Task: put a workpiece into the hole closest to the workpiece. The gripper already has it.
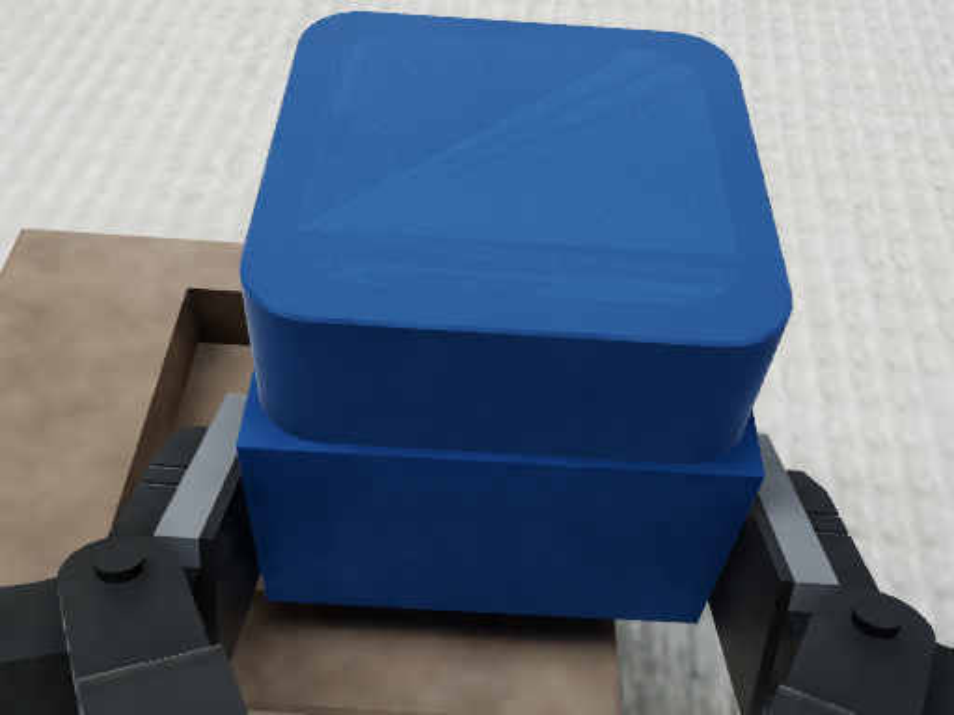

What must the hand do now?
Move the workpiece 26.7 mm to the left and 8.1 mm further from the camera. Then push it straight in.
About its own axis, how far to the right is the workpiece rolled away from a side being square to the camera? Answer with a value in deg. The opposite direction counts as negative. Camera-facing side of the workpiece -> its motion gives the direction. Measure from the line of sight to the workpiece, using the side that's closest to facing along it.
3.7
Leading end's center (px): (488, 438)
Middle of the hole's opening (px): (330, 428)
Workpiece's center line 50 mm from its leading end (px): (514, 204)
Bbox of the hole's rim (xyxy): [94, 287, 515, 604]
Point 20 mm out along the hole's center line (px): (324, 351)
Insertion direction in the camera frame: [-0.06, 0.66, 0.75]
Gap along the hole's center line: 7.9 mm
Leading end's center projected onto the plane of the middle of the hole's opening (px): (485, 466)
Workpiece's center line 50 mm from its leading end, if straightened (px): (513, 203)
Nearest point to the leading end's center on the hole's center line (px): (328, 399)
